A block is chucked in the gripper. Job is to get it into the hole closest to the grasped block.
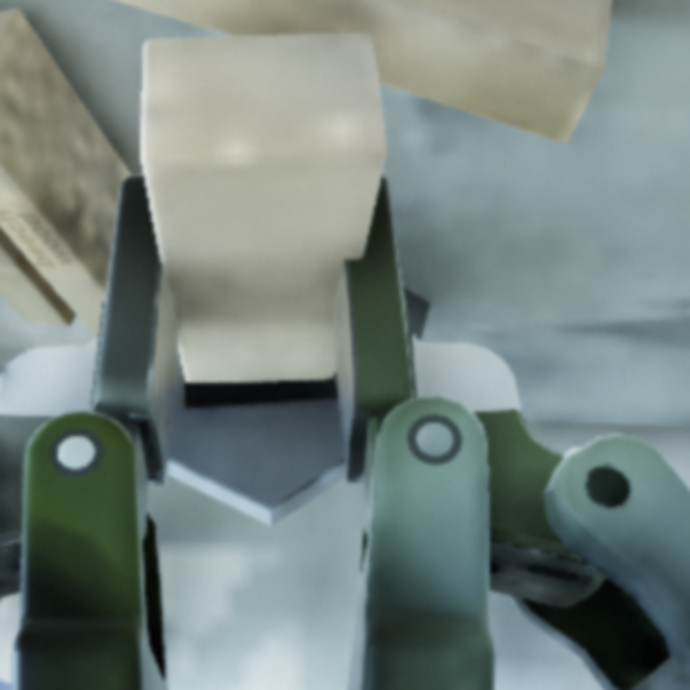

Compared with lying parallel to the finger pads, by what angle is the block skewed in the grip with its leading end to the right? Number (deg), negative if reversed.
1
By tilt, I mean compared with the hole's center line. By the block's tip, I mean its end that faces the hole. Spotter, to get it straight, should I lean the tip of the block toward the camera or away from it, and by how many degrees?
Away from the camera, 4°
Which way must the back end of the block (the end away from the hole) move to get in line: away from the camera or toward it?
Toward it
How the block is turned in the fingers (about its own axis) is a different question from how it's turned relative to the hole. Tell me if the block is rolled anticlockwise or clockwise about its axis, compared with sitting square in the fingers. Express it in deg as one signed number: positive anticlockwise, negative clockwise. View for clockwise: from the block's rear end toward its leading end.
1
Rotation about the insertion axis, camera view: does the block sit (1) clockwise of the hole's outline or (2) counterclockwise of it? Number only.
1
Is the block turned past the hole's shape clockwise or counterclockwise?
clockwise
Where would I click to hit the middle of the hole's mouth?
[260, 346]
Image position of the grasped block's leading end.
[258, 340]
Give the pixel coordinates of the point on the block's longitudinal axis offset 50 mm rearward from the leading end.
[250, 207]
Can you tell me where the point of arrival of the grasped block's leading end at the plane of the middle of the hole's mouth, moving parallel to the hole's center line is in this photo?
[258, 348]
